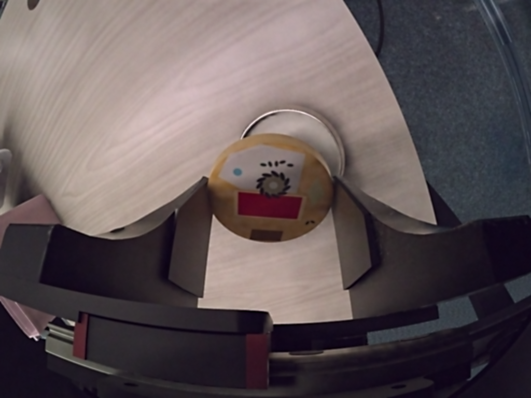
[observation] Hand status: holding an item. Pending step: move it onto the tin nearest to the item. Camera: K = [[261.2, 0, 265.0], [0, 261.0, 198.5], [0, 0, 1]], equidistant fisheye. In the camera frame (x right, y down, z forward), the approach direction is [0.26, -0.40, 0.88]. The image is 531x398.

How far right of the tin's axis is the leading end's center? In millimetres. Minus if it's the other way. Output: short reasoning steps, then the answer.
Leading end at (270, 189), tin at (287, 163)
Gap along the axis ≈ 16.8 mm
Pushed straight on, it lands at (276, 179)
Its miss has a component of 10.0 px left
Scale that way ≈ 1.6 px/mm
Offset = 10.0 / 1.6 = 6.2 mm
Answer: -6.2
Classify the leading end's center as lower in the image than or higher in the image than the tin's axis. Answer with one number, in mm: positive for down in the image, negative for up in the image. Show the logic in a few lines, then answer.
Leading end at (270, 189), tin at (287, 163)
Gap along the axis ≈ 16.8 mm
Pushed straight on, it lands at (276, 179)
Its miss has a component of 17.3 px down in the image
Scale that way ≈ 1.55 px/mm
Offset = 17.3 / 1.55 = 11.2 mm
Answer: 11.2
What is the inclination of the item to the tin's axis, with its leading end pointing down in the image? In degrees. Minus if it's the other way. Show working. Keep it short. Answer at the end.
Leading end at (270, 189)
10 mm back along its center line: (270, 201)
If it were straight, that would be at (265, 196)
The difference has a component of 4.2 px down in the image
At about 1.71 px/mm, that's 4.2 / 1.71 = 2.5 mm
Its tail end leans asin(2.5 / 10) = 14° that way, so its leading end points up in the image
Answer: -14
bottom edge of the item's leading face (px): (269, 233)
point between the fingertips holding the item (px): (269, 173)
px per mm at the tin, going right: 1.6
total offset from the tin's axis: 12.8 mm
